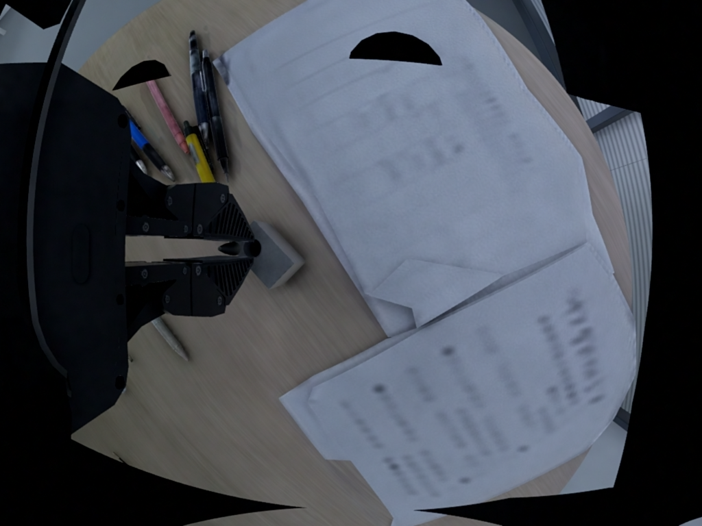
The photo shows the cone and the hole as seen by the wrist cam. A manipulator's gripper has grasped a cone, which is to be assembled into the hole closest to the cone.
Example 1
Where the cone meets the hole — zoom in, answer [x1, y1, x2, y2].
[200, 200, 300, 300]
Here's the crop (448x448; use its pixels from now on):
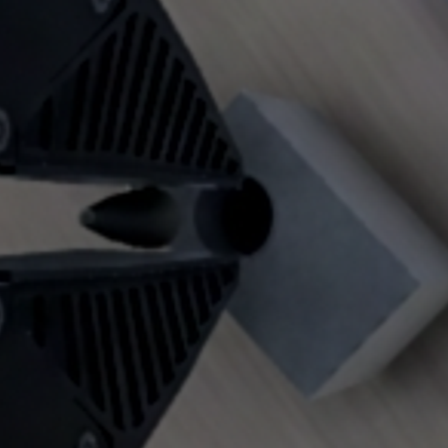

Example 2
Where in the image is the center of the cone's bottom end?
(154, 218)

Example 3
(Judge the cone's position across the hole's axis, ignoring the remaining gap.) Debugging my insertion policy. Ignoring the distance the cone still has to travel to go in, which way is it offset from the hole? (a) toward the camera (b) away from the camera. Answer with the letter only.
b

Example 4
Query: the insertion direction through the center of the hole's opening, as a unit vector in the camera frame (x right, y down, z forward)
[0.09, -0.04, 1.00]

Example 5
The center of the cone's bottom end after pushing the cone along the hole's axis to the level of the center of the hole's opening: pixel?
(196, 219)

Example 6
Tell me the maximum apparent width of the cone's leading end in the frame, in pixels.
62

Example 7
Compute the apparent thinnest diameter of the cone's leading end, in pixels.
53

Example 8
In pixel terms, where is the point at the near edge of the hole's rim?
(273, 216)

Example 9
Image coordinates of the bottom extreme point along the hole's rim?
(232, 260)

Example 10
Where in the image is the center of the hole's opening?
(232, 215)

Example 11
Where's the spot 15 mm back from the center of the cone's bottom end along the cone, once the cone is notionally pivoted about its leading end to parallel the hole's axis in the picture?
(108, 218)

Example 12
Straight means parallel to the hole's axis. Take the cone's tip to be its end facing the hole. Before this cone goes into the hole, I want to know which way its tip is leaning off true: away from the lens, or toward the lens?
Toward the lens

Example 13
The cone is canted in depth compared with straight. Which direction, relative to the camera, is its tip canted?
Toward the camera
